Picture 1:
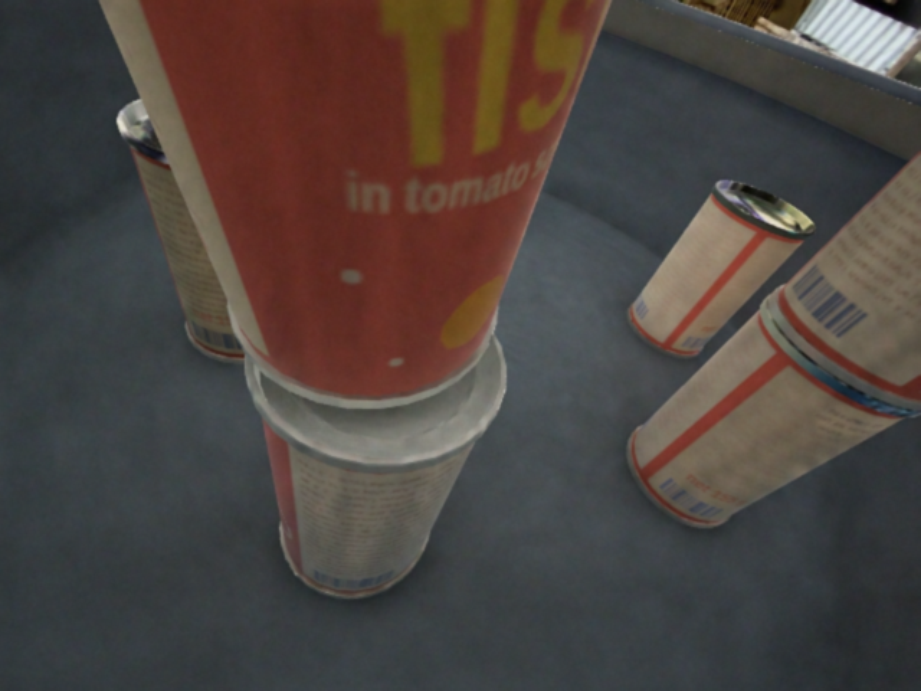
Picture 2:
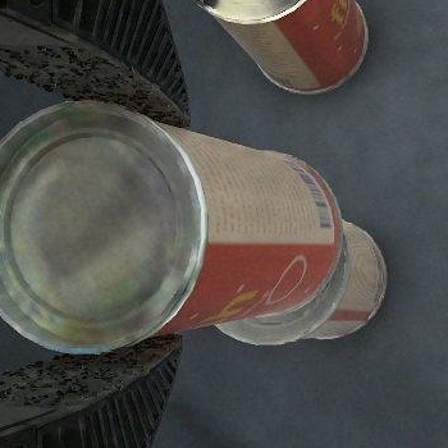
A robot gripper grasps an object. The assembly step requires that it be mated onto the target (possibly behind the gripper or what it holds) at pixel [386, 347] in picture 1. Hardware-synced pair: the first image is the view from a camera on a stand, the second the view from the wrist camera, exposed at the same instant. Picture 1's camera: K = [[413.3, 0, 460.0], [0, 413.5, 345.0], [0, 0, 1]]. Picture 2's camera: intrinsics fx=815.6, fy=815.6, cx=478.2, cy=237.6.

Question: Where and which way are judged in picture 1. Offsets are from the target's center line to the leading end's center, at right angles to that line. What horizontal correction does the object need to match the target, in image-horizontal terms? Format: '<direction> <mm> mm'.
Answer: right 4.2 mm
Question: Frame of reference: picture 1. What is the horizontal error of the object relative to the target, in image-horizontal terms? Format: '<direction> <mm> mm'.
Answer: left 4.2 mm
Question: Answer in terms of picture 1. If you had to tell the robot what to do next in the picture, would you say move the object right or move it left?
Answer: I'd say move it right.
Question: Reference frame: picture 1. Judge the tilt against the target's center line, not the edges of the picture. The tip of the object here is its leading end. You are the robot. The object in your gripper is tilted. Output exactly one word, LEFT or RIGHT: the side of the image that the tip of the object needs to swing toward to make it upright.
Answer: LEFT
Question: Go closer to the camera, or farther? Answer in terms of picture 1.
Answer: Closer.
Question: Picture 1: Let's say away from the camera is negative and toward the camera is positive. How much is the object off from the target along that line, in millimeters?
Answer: -7.6 mm
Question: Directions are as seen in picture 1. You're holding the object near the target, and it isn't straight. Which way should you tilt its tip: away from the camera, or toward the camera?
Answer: toward
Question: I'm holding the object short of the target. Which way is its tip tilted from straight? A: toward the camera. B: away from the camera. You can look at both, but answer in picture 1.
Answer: B
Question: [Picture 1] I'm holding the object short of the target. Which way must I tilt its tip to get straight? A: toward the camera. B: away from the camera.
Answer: A
